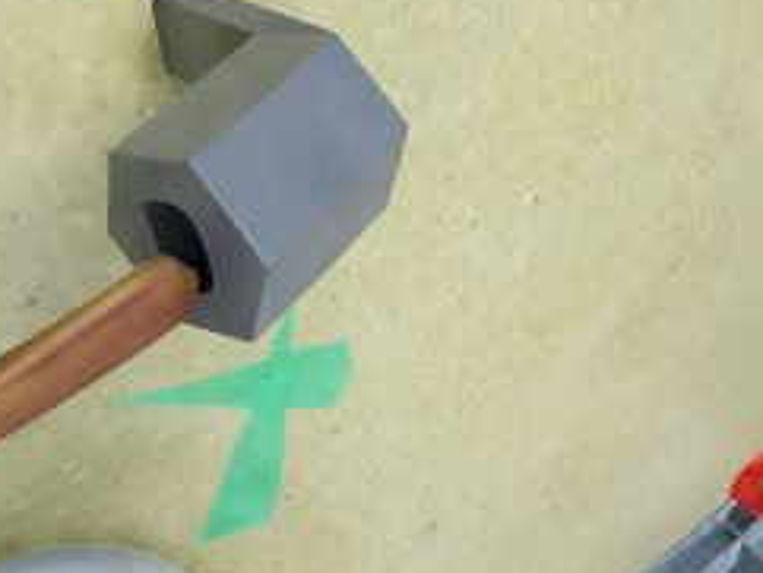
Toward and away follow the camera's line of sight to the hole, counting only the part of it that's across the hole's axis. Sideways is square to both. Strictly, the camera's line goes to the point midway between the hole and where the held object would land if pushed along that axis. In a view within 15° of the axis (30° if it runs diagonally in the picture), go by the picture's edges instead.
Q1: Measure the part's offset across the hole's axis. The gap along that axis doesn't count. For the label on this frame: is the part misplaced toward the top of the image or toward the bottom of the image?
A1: Bottom
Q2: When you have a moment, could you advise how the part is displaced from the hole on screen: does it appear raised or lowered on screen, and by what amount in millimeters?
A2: Lowered, 4.3 mm
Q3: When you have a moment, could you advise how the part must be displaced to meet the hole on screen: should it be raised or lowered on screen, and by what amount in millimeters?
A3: Raised, 4.3 mm
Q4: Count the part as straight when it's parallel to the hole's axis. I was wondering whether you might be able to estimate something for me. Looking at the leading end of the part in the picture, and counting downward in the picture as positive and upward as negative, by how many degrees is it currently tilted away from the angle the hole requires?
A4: +6.5°
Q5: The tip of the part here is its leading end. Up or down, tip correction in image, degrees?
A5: Up 6.5°
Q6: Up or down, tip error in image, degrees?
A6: Down 6.5°
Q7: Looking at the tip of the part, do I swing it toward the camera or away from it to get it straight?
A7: Away
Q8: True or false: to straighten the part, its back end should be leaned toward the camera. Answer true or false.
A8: true
